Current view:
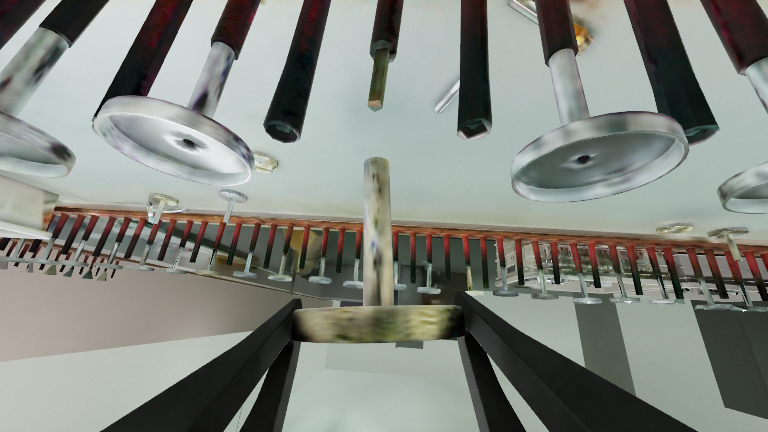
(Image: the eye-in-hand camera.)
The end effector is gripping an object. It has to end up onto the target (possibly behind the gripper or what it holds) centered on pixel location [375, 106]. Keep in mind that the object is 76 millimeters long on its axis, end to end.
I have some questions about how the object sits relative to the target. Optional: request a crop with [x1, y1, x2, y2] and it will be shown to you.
[300, 70, 450, 220]
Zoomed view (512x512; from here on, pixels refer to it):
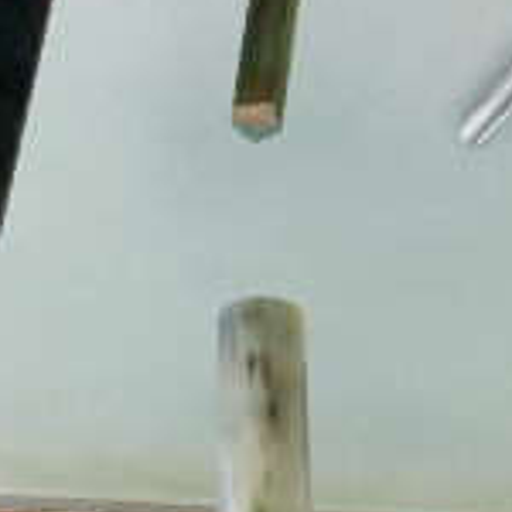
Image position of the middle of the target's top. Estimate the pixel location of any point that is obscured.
(256, 124)
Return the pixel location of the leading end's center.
(261, 320)
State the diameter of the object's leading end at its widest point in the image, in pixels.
87 px
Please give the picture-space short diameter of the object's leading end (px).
47 px
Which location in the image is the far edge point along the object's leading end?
(258, 342)
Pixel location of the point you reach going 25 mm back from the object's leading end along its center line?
(263, 483)
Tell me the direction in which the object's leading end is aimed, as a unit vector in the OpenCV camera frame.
[-0.02, -0.94, 0.35]
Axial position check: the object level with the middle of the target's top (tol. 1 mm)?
No
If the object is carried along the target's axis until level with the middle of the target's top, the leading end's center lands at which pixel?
(279, 126)
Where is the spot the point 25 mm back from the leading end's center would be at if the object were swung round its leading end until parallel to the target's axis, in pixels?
(246, 483)
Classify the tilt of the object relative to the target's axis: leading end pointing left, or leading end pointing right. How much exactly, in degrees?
Left, 5.2 degrees
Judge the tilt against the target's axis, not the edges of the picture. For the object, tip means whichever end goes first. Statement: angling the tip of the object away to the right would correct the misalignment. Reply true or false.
true
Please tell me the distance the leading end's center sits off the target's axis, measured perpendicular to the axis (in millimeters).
3.5 mm
